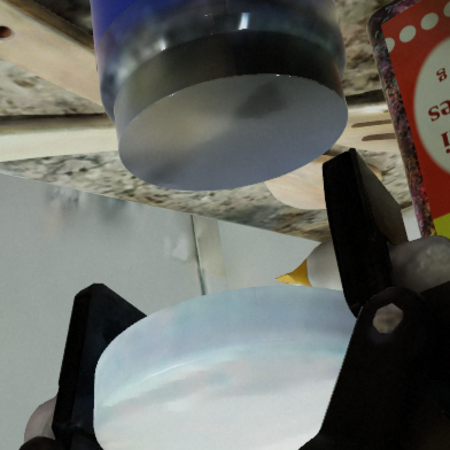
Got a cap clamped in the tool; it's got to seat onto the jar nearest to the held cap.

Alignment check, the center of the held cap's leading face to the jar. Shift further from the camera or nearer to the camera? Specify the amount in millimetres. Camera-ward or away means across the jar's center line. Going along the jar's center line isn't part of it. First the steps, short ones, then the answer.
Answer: Leading end at x=256, y=373, jar at x=234, y=143
Gap along the axis ≈ 58.1 mm
Pushed straight on, it lands at x=213, y=130
Its miss has a component of 16.4 px nearer to the camera
Scale that way ≈ 1.93 px/mm
Offset = 16.4 / 1.93 = 8.5 mm
Final answer: 8.5 mm further

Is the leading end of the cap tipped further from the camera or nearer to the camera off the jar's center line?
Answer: Further

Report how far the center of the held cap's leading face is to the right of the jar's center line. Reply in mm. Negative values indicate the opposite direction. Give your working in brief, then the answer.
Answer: Leading end at x=256, y=373, jar at x=234, y=143
Gap along the axis ≈ 58.1 mm
Pushed straight on, it lands at x=213, y=130
Its miss has a component of 18.2 px to the left
Scale that way ≈ 4.07 px/mm
Offset = 18.2 / 4.07 = 4.5 mm
Final answer: -4.5

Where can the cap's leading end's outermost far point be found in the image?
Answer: x=266, y=433

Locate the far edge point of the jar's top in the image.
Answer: x=241, y=188

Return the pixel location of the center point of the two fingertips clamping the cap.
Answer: x=227, y=233

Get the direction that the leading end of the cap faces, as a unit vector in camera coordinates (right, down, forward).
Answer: [-0.08, -0.77, 0.64]

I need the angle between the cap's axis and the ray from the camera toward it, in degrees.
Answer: 64
